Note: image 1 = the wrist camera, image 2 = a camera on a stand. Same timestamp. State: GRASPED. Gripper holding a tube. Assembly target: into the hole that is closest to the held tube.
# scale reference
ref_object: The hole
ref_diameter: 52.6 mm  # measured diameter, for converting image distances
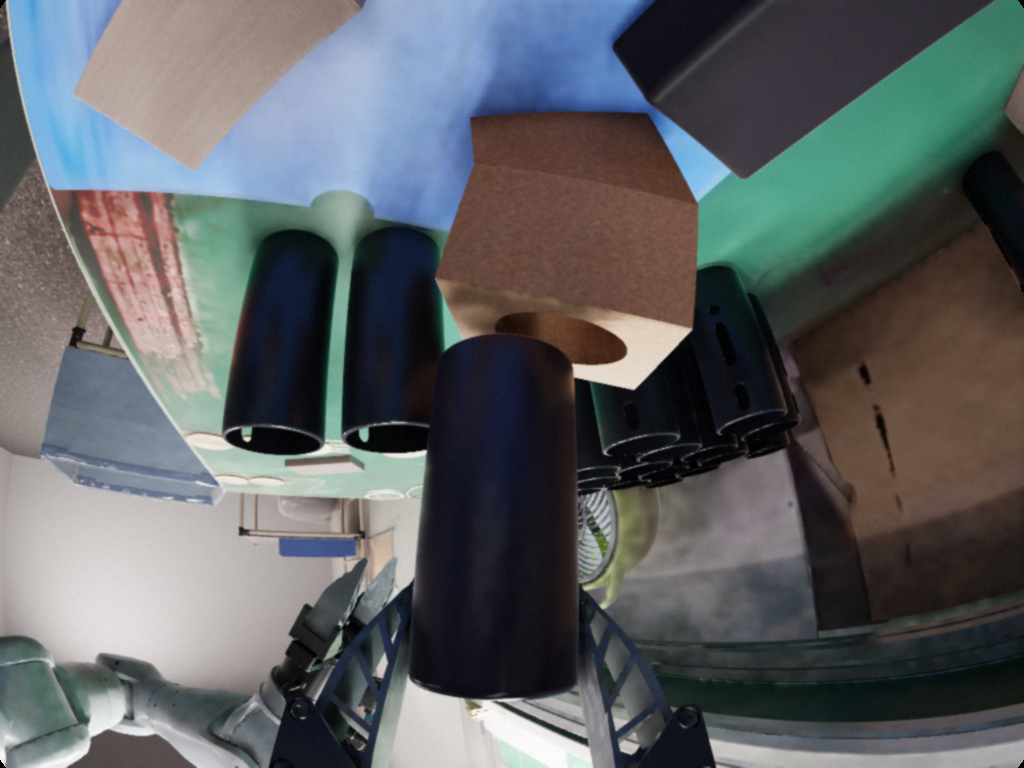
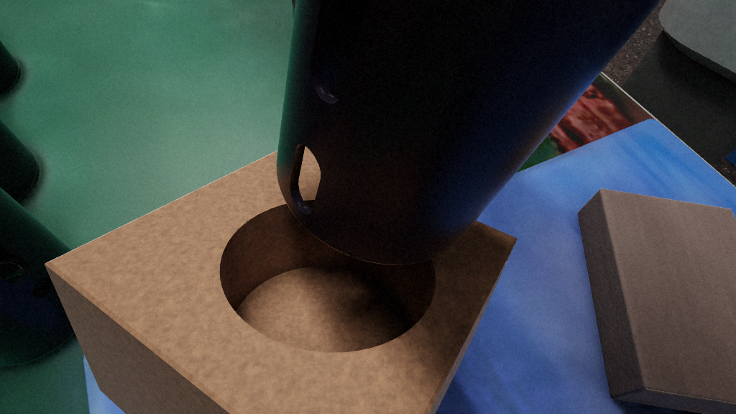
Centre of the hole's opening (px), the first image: (560, 341)
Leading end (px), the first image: (505, 372)
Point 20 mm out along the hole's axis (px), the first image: (550, 390)
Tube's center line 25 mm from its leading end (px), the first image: (502, 432)
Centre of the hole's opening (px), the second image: (331, 260)
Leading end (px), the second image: (378, 176)
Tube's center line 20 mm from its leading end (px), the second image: (403, 119)
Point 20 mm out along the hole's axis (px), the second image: (339, 194)
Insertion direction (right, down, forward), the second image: [-0.13, 0.81, 0.57]
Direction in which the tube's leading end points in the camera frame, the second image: [-0.25, 0.57, 0.78]
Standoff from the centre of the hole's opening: 16 mm
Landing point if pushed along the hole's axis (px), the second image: (369, 226)
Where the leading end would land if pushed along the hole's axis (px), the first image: (514, 332)
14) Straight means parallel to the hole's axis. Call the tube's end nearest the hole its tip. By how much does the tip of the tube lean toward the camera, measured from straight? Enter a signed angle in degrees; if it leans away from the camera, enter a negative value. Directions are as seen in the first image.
-17°
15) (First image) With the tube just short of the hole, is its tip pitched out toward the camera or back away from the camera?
Back away from the camera
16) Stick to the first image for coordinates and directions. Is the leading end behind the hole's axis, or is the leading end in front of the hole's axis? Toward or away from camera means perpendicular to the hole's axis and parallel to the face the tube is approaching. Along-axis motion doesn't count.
Behind
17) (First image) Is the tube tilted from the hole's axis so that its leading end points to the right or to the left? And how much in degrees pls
10° left
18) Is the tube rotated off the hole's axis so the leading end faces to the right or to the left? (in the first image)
Left
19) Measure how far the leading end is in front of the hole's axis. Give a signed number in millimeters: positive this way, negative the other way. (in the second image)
-16
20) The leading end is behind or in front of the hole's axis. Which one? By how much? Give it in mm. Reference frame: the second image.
16 mm behind
